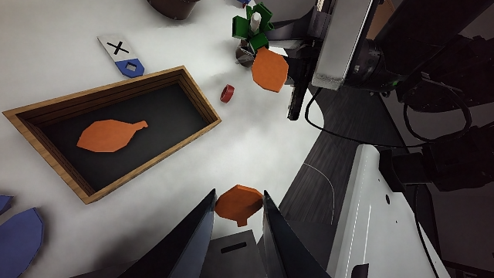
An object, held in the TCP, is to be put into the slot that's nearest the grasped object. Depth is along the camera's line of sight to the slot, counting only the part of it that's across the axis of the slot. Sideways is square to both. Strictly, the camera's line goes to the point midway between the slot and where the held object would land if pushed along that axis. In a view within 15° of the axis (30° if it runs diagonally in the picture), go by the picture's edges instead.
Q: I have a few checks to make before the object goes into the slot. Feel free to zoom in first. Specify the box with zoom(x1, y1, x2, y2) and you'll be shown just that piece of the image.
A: zoom(190, 140, 310, 260)
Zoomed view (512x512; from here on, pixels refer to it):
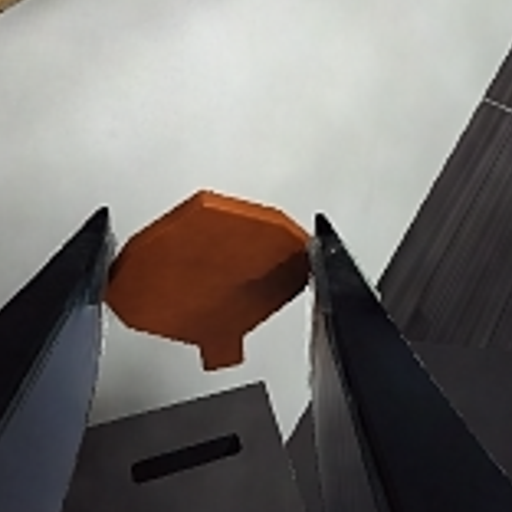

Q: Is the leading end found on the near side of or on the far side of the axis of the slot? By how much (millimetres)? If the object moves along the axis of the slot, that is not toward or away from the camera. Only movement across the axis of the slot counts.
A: 6.2 mm to the far side
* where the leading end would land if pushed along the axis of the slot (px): (196, 426)
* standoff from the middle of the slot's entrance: 29.1 mm
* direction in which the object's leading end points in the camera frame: [0.03, 0.75, 0.66]
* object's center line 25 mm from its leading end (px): (215, 304)
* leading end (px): (223, 360)
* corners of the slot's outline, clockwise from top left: (130, 464), (237, 432), (242, 452), (133, 485)

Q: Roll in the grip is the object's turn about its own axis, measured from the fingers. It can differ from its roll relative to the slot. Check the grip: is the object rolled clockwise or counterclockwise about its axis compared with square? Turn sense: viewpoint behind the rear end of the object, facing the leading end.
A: counterclockwise

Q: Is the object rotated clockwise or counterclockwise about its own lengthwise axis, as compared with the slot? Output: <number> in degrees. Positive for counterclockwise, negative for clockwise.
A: -7.3

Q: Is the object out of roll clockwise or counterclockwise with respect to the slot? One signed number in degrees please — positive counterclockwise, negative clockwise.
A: -7.3
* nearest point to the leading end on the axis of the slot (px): (214, 393)
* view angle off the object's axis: 19.3 degrees
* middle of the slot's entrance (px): (187, 457)

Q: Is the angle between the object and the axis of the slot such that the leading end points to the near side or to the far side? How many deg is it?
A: 11.6 degrees to the far side

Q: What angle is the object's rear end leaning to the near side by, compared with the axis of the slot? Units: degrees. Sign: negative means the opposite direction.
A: 11.6
